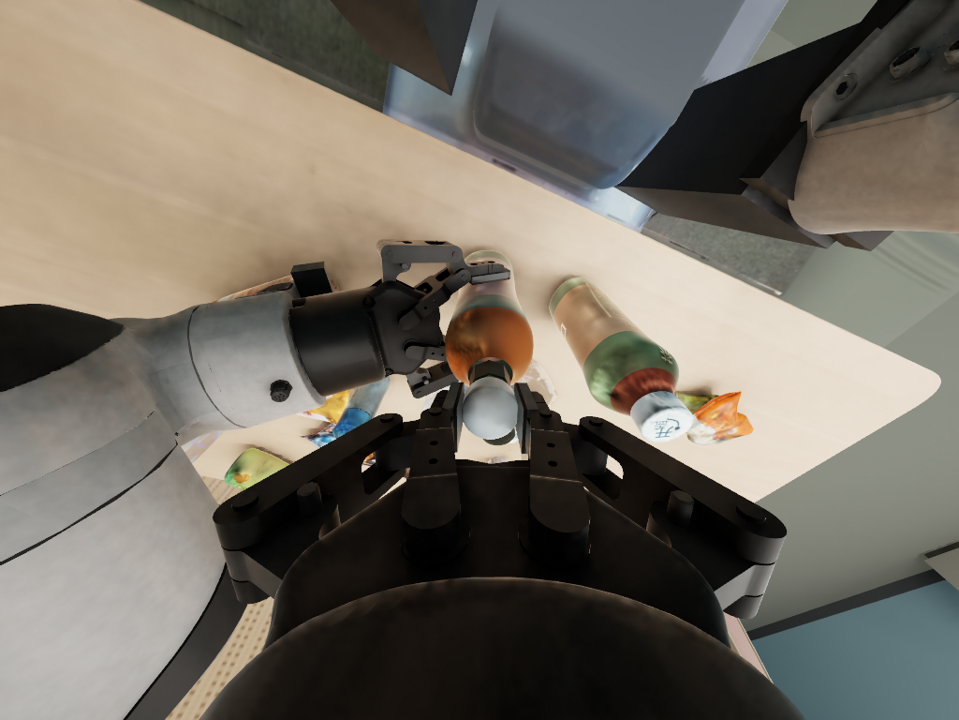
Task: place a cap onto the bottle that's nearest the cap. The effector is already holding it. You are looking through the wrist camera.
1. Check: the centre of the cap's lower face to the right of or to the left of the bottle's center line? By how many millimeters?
left, 0.5 mm

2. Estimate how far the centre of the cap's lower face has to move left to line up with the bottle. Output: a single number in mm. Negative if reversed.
-0.5
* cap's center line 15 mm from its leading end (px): (490,412)
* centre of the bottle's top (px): (490,390)
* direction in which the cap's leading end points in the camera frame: [0.02, -0.24, 0.97]
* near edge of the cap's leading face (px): (488,376)
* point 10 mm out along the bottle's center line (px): (490,401)
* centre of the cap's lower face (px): (489,401)

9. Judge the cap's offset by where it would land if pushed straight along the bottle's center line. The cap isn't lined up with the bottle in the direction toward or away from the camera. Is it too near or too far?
Too far
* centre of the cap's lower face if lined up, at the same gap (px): (490,396)

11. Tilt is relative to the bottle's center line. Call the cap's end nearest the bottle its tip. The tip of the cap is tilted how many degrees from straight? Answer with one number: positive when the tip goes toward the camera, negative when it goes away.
-19°

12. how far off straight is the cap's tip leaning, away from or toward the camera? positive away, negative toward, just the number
+19°
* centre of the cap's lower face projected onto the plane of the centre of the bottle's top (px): (489,394)
